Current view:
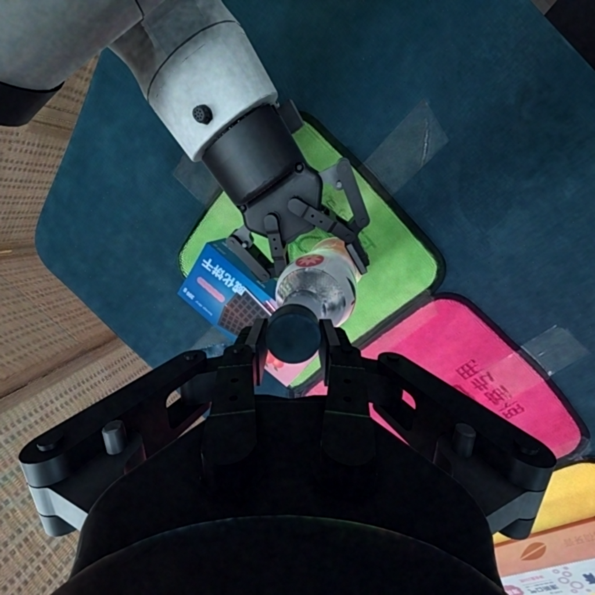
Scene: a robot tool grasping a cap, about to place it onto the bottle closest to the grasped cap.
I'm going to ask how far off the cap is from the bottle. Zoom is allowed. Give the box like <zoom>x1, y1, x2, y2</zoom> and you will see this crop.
<zoom>250, 280, 350, 380</zoom>
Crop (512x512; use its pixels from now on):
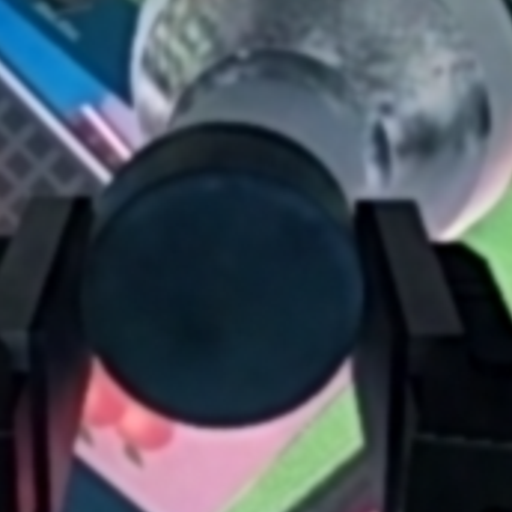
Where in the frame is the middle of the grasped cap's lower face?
[223, 246]
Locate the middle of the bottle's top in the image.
[236, 219]
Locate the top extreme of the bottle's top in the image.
[236, 114]
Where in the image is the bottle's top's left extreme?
[131, 207]
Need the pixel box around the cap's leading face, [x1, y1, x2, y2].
[90, 119, 356, 367]
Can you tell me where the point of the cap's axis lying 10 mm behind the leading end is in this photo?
[222, 279]
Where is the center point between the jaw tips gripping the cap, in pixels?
[222, 297]
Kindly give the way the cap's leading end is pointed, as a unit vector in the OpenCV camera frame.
[0.00, -0.26, 0.97]
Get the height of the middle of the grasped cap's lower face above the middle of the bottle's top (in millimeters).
4.9
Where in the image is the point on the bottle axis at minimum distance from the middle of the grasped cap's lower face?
[225, 234]
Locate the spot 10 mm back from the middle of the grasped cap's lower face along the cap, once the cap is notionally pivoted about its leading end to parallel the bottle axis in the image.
[198, 282]
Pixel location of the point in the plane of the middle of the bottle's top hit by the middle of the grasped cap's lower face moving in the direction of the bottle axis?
[234, 230]
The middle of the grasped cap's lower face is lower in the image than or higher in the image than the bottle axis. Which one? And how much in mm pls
1.5 mm lower
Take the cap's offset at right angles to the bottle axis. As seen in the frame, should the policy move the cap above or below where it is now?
Above
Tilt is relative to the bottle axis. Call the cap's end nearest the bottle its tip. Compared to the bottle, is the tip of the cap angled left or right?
Left.
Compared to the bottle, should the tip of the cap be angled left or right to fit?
Right.
